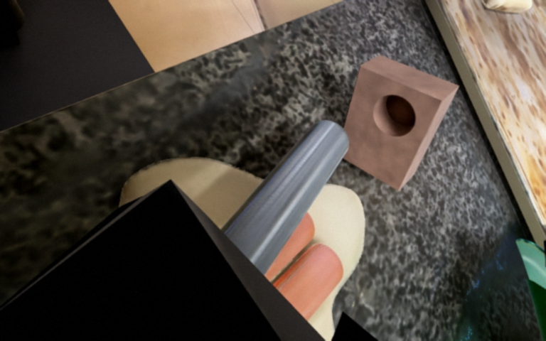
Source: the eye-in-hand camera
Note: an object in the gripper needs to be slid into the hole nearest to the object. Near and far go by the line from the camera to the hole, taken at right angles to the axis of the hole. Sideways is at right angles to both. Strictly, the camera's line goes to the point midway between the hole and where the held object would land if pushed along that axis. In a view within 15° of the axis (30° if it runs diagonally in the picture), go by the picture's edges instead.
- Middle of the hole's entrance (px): [393, 116]
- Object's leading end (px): [328, 139]
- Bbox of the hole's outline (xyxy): [373, 94, 415, 136]
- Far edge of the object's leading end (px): [316, 149]
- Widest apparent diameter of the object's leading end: 43 px
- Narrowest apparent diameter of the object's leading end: 34 px
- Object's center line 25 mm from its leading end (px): [309, 164]
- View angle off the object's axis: 38.6°
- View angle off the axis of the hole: 33.7°
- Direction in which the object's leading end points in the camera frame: [0.50, -0.57, 0.66]
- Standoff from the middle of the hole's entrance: 0.0380 m
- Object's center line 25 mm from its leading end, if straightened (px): [299, 159]
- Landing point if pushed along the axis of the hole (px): [365, 113]

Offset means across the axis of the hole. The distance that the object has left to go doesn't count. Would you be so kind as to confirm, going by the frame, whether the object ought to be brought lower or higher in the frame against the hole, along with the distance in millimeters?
Lower, 11.0 mm

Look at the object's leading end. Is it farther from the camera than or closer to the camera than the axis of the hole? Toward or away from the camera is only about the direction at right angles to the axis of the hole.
Farther

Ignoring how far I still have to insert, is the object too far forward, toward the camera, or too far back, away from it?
It's too far back.

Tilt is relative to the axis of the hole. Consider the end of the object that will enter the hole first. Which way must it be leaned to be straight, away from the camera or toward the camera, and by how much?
Toward the camera, 6.4°

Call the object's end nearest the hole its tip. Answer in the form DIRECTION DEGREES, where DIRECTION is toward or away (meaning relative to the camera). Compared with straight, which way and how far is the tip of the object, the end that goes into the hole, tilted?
away 6.4

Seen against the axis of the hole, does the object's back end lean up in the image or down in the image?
Down

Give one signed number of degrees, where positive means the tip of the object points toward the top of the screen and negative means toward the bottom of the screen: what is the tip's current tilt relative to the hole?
11.5
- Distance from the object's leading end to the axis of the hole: 0.0179 m
